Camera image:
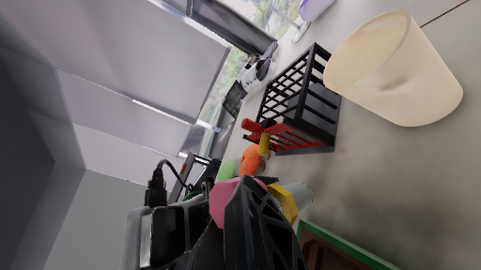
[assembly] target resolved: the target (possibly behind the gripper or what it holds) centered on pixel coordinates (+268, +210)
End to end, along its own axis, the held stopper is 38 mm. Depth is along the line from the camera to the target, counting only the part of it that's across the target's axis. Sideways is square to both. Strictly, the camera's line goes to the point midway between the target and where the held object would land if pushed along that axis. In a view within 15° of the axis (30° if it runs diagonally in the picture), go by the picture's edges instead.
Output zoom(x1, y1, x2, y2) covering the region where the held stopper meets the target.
zoom(200, 130, 330, 260)
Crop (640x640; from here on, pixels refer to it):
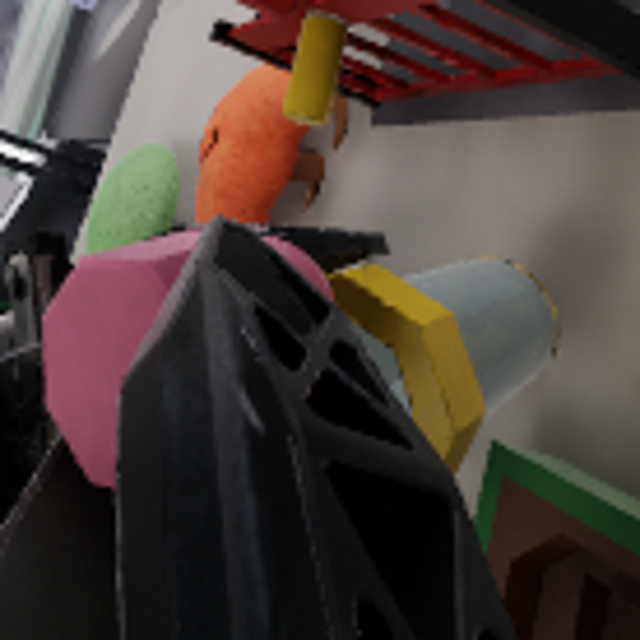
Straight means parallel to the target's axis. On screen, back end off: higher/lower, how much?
Lower, 5°
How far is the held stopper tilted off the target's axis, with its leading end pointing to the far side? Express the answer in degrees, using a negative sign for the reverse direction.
-3
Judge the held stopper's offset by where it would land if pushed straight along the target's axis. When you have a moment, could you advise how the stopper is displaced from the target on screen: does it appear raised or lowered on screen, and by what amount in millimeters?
Raised, 15 mm
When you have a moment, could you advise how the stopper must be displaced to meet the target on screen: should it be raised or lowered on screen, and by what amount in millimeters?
Lowered, 15 mm
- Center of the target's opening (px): (335, 397)
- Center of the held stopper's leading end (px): (283, 304)
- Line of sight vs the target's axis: 31°
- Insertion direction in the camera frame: [0.60, 0.16, 0.78]
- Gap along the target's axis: 5 mm
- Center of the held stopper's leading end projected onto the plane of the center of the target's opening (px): (300, 299)
